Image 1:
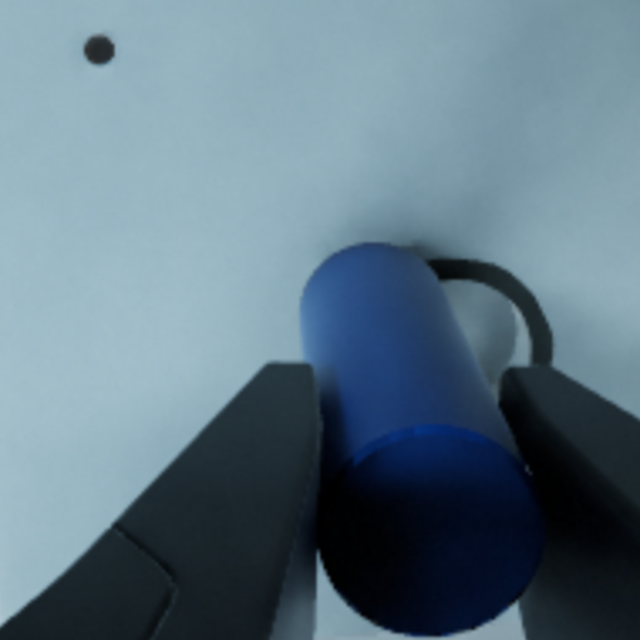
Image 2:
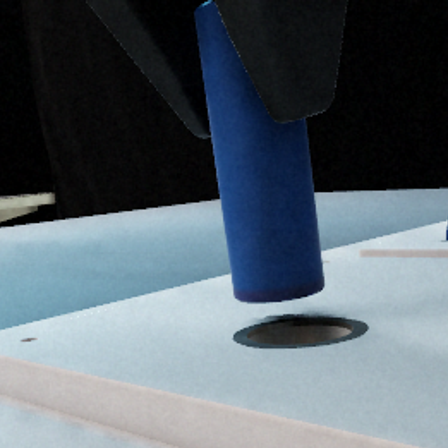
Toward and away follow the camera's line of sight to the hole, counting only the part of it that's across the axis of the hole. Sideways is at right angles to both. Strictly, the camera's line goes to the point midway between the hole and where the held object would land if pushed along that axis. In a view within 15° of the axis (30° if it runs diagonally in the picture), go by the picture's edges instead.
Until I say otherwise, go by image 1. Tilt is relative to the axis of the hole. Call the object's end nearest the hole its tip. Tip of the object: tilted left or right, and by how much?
Right by 1.8°
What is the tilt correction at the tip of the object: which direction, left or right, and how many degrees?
Left, 1.8°
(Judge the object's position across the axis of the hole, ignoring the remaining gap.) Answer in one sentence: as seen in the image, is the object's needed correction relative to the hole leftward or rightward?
Its needed correction is rightward.
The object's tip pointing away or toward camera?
toward
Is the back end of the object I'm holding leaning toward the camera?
No.
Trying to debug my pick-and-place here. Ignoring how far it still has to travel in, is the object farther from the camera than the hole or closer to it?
Closer
